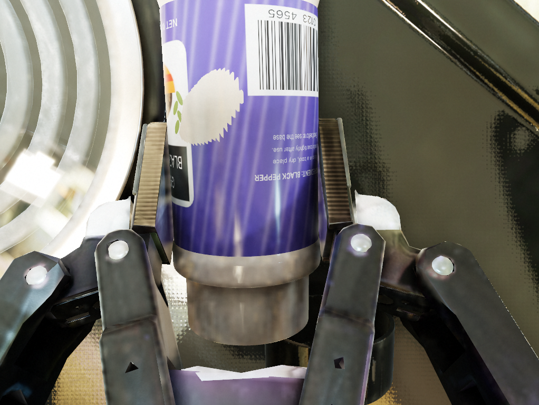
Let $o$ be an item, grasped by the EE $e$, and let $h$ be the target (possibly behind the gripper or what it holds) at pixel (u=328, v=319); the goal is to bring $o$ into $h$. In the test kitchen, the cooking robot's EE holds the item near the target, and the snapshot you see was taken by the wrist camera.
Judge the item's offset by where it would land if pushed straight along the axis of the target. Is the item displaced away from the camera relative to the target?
No

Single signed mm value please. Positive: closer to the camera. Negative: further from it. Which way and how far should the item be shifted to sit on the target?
-10.6

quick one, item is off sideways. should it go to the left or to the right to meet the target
to the right
